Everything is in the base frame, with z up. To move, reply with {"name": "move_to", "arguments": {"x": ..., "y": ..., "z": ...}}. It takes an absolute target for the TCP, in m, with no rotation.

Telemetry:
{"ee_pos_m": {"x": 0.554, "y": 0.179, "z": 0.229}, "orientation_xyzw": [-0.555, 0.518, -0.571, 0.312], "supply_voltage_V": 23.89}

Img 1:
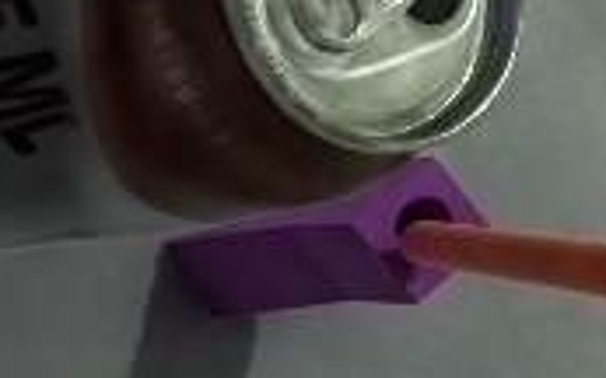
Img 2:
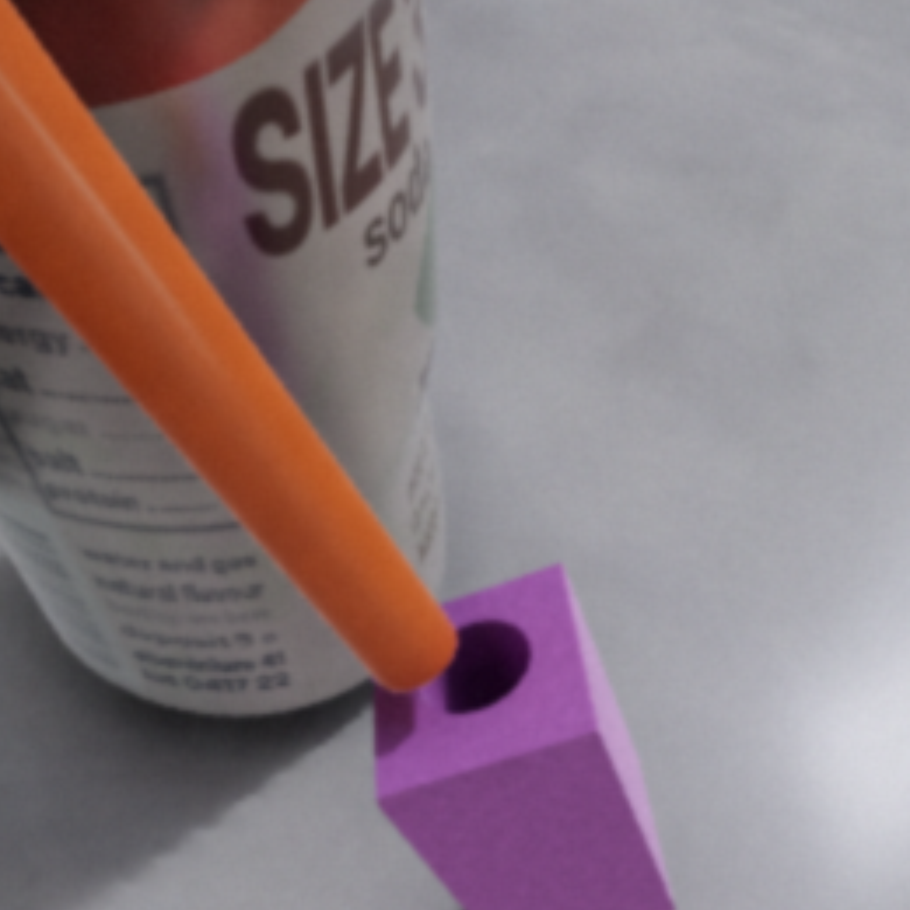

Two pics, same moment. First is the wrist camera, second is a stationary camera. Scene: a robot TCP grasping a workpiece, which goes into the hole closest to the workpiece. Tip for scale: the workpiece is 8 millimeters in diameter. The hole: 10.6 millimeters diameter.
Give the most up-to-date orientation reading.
[-0.555, 0.518, -0.571, 0.312]
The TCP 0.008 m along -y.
{"name": "move_to", "arguments": {"x": 0.554, "y": 0.171, "z": 0.229}}
